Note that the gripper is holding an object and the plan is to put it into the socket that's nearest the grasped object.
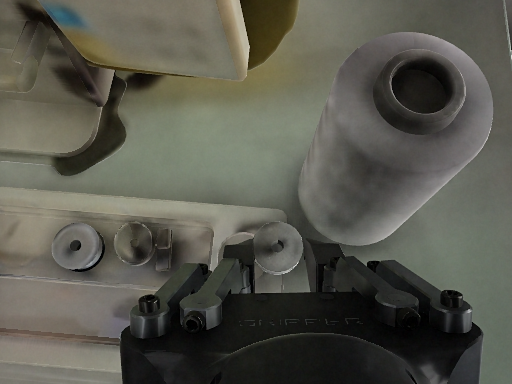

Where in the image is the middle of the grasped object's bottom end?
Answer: (276, 250)
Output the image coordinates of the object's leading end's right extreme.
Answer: (301, 250)
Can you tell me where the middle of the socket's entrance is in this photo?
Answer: (242, 257)
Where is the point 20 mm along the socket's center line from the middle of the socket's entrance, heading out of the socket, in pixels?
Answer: (241, 250)
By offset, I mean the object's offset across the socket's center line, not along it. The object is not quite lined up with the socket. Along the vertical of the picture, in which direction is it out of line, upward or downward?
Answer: Upward
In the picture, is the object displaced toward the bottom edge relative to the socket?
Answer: No
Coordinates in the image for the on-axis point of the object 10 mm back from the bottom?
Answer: (277, 246)
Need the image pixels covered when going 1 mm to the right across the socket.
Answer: 1.9
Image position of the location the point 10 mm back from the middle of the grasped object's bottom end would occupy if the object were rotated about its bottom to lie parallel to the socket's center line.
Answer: (277, 246)
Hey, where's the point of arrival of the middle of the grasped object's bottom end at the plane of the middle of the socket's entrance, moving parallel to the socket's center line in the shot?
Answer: (276, 252)
